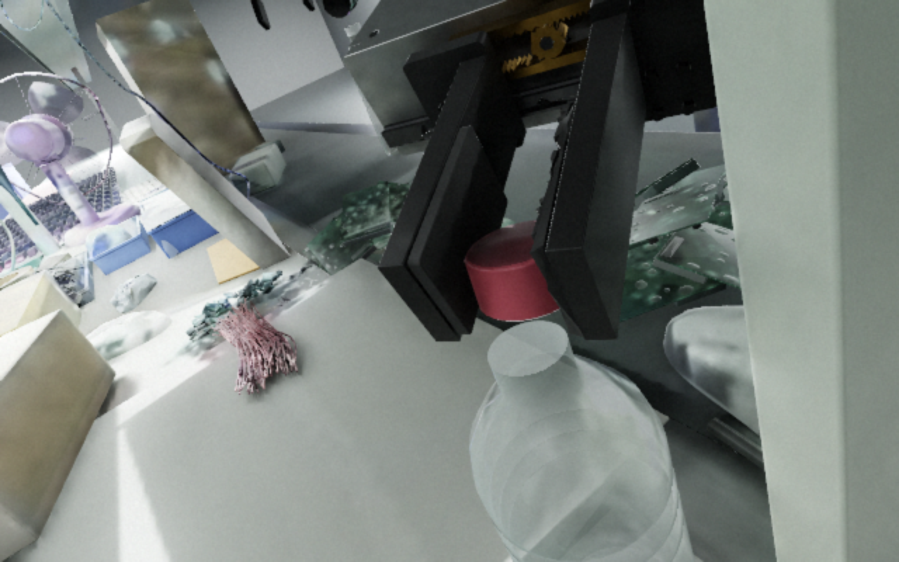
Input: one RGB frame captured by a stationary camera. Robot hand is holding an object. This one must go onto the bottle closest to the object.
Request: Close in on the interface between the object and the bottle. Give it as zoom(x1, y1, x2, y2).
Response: zoom(440, 170, 680, 410)
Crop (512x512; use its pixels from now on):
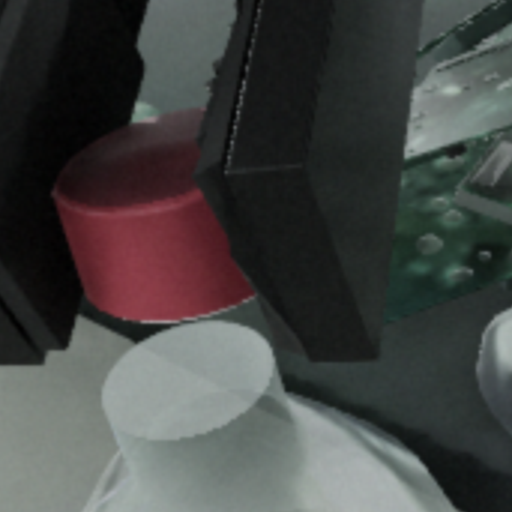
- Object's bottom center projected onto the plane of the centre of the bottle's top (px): [235, 386]
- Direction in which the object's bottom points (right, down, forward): [0.31, 0.86, 0.41]
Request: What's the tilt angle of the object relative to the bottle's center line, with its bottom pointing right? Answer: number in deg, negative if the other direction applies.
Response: -3
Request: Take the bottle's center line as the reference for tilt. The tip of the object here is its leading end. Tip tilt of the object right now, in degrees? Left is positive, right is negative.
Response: +3°
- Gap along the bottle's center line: 18.3 mm
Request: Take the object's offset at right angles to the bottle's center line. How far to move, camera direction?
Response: 4.7 mm away from the camera.
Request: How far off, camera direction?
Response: 4.7 mm too close to the camera.
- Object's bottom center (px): [193, 264]
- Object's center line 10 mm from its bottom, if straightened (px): [168, 190]
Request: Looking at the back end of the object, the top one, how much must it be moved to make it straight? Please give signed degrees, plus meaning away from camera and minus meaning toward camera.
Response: -4°
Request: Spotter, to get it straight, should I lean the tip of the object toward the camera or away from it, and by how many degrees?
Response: Away from the camera, 4°
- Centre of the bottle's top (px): [185, 376]
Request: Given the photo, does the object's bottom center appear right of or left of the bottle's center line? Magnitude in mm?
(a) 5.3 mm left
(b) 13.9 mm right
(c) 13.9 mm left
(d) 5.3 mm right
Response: d
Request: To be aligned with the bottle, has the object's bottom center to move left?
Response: Yes
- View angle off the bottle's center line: 52°
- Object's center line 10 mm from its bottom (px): [171, 186]
